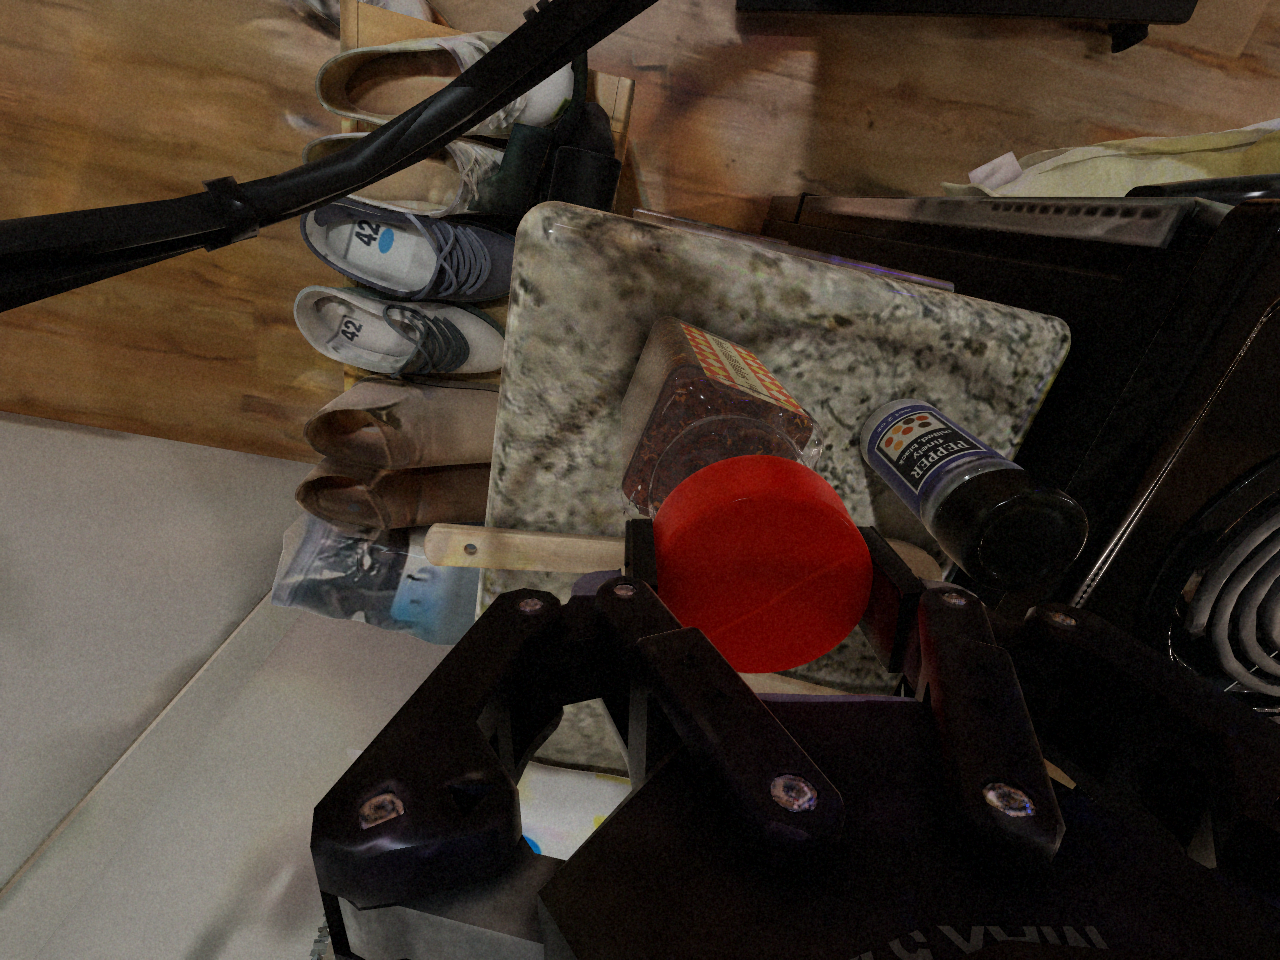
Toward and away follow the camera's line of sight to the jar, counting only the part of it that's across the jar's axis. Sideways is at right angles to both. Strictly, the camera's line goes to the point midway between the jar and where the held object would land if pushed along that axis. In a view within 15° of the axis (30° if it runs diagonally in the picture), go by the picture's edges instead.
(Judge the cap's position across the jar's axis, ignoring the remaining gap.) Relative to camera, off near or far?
Far

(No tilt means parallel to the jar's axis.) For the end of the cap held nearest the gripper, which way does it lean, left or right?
left
